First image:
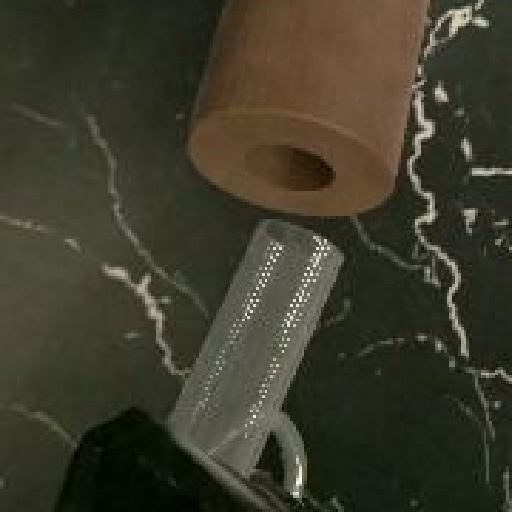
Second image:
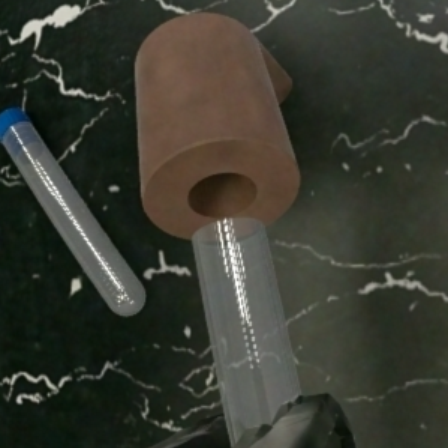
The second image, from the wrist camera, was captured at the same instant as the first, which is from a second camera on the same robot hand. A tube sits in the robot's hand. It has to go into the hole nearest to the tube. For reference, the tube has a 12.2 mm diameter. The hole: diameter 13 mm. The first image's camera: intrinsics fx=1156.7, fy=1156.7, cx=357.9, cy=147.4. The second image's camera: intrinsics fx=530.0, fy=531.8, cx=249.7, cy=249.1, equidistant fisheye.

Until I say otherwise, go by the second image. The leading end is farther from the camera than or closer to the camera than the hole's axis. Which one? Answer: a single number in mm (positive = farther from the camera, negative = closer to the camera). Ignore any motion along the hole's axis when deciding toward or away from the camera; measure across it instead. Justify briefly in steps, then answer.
The second image: leading end at [228, 233], hole at [222, 196]
The first image: leading end at [301, 242], hole at [289, 168]
Let g be the gap along the axis, d the offset away from the second image's camera, and s the offset to the right in the second image
s ≈ -0.2 mm
In the second image it looks 6.2 mm out along the axis: 0.79 g + 0.62 d = 6.2
In the first image it looks 3.8 mm across the axis (right is positive): -0.87 d + 0.49 s = 3.8
Solving: g = 11.4 mm, d = -4.5 mm
=> -4.5
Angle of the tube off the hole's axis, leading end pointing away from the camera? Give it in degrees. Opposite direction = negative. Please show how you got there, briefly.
If it were straight, the tube would be seen about 56° from end-on
It's seen about 68° from end-on
Its rear end leans 68 - 56 = 12° farther from the camera, so its leading end points closer to the camera
=> -12
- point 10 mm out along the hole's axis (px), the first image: [273, 232]
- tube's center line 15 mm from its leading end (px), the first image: [255, 345]
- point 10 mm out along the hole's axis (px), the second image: [230, 240]
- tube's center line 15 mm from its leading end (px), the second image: [245, 321]
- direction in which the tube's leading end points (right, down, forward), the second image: [-0.20, -0.92, 0.33]
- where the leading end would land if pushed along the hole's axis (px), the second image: [218, 181]
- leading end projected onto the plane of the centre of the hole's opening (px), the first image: [318, 167]
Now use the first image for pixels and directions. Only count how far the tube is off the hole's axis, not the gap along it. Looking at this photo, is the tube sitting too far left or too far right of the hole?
It's sitting too far right.
